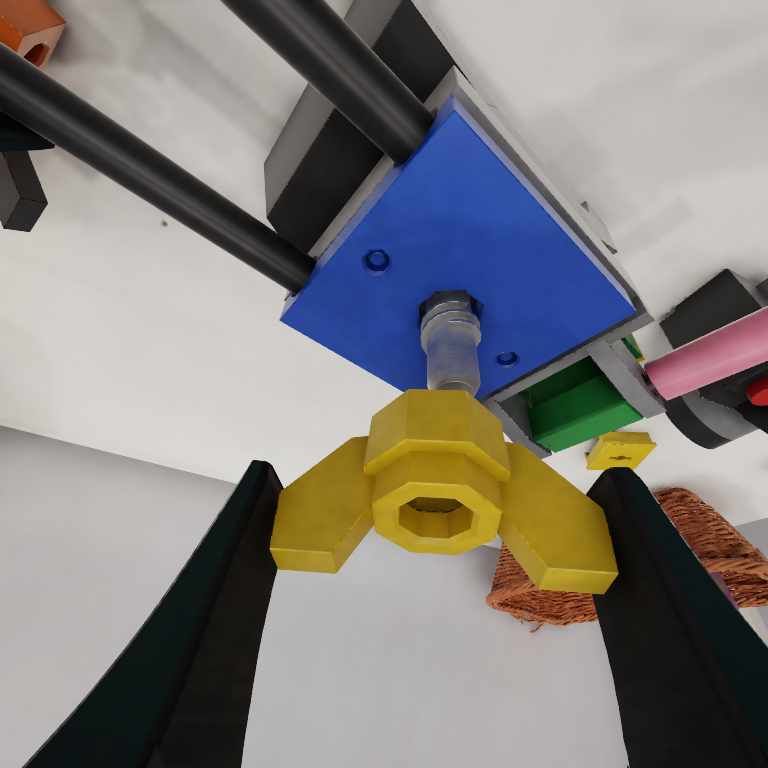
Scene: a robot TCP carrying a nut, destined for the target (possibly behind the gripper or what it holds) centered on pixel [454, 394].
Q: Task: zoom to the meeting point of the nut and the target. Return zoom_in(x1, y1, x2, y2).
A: zoom_in(290, 300, 610, 620)
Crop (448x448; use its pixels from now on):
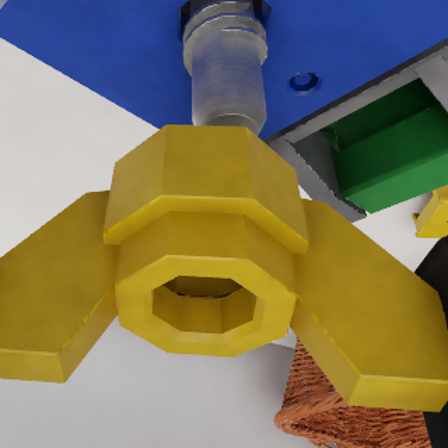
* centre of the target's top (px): x=230, y=132
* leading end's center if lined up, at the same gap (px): x=234, y=188
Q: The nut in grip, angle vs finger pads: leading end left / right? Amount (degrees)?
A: right, 1°
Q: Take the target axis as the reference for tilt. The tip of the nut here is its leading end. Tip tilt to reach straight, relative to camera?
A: 12° toward the camera.
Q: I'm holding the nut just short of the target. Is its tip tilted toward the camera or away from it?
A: Away from the camera.
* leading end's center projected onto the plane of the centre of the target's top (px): x=200, y=133
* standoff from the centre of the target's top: 14.0 mm
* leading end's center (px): x=202, y=189
